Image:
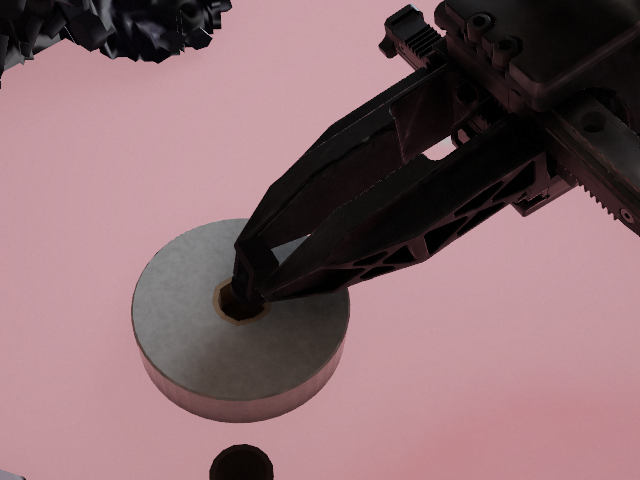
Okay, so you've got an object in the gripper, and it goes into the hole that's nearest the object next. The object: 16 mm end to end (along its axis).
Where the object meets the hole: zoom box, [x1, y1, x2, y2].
[180, 200, 340, 360]
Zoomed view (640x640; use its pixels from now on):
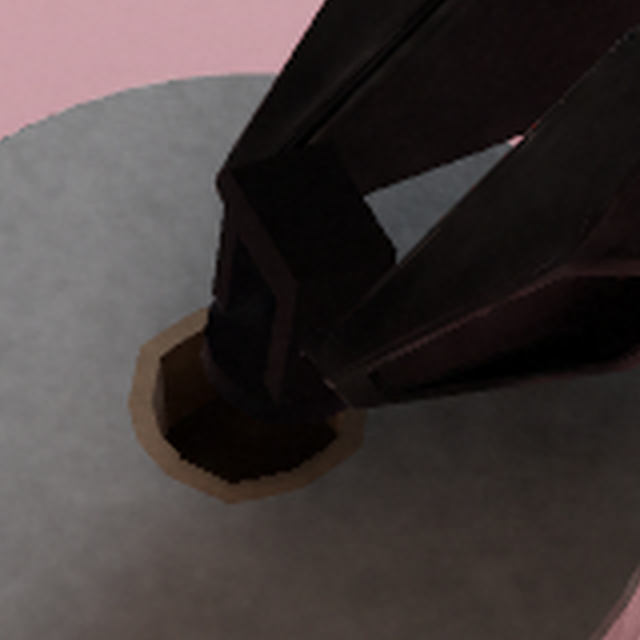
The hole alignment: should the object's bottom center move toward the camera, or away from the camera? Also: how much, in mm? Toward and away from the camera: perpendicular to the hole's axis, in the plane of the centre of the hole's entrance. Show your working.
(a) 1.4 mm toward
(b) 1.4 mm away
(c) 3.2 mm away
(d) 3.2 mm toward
Bottom at [286, 360], hole at [249, 396]
Gap along the axis ≈ 9.0 mm
Pushed straight in, it lands at [288, 433]
Its miss has a component of 38.2 px toward the camera
Scale that way ≈ 11.85 px/mm
Offset = 38.2 / 11.85 = 3.2 mm
Answer: c
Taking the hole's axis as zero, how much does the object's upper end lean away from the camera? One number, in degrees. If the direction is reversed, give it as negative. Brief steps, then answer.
Bottom at [286, 360]
10 mm back along its center line: [302, 268]
If it were straight, that would be at [285, 272]
The difference has a component of 3.4 px away from the camera
At about 12.4 px/mm, that's 3.4 / 12.4 = 0.3 mm
Its upper end leans asin(0.3 / 10) = 2° that way, so its bottom points toward the camera
Answer: 2
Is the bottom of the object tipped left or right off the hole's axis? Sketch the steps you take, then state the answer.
Bottom at [286, 360]
10 mm back along its center line: [302, 268]
If it were straight, that would be at [285, 272]
The difference has a component of 17.7 px right
At about 15.49 px/mm, that's 17.7 / 15.49 = 1.1 mm
Its upper end leans asin(1.1 / 10) = 6° that way, so its bottom points left
Answer: left
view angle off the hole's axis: 34°
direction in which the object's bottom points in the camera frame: [-0.18, 0.65, 0.74]
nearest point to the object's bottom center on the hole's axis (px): [246, 322]
